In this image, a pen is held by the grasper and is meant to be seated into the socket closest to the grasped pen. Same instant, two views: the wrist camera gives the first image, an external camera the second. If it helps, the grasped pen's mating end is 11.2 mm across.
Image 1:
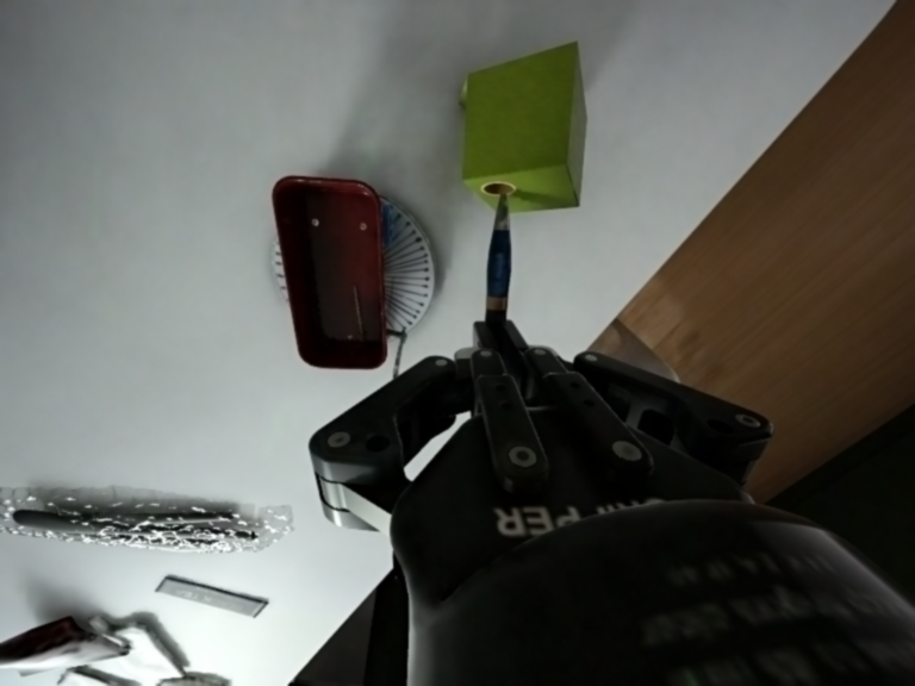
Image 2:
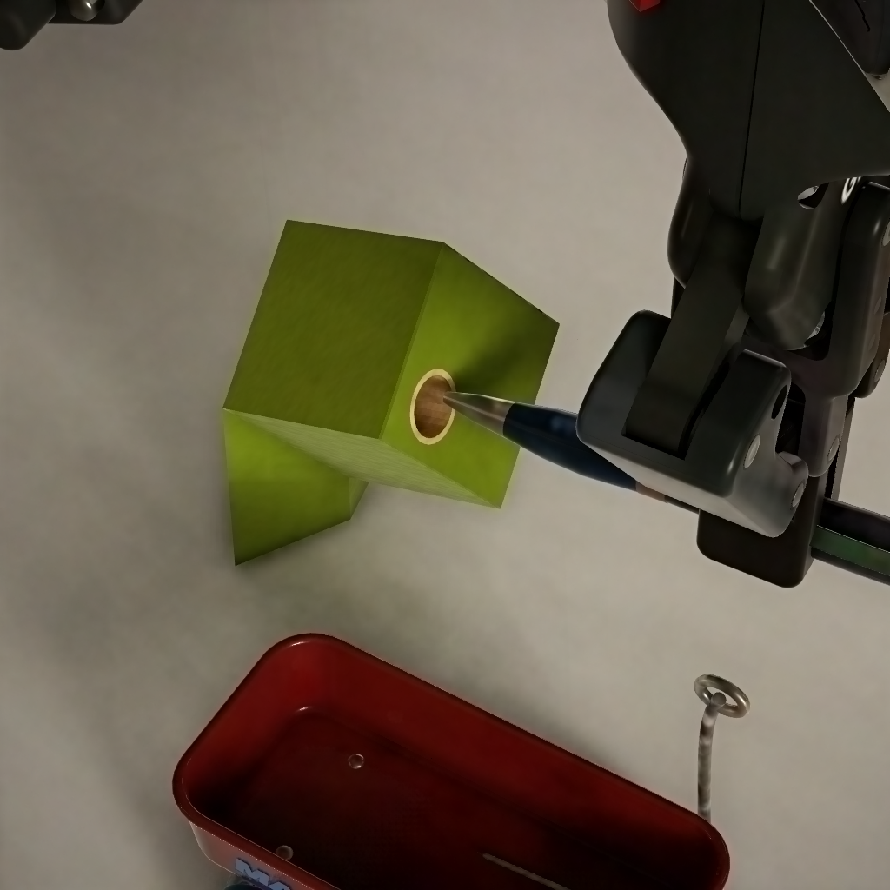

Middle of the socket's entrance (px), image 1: (498, 189)
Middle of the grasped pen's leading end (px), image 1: (503, 193)
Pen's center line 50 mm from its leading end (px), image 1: (496, 305)
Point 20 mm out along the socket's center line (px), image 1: (495, 236)
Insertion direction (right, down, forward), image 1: [0.05, -0.99, -0.10]
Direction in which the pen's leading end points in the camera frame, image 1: [0.02, -0.93, -0.35]
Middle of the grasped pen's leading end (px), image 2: (445, 397)
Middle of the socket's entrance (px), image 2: (433, 406)
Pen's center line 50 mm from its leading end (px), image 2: (671, 475)
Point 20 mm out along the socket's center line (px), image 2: (514, 421)
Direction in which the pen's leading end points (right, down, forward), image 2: [-0.87, -0.31, 0.38]
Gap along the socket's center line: 0.0018 m
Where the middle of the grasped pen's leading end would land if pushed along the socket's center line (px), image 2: (438, 395)
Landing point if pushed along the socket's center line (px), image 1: (504, 188)

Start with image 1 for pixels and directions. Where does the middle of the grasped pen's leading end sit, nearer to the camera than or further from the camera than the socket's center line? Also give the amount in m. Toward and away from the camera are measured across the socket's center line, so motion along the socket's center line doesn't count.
Nearer, 0.0004 m

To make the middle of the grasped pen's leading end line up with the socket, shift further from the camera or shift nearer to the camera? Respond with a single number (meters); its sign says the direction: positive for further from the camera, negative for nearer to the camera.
0.0004

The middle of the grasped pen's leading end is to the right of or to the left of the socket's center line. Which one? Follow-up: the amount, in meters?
Right, 0.0025 m

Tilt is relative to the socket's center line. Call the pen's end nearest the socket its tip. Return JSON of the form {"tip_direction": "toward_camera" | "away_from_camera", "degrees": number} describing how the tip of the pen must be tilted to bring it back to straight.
{"tip_direction": "away_from_camera", "degrees": 15}

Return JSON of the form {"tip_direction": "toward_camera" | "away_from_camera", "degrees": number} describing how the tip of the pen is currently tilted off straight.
{"tip_direction": "toward_camera", "degrees": 15}
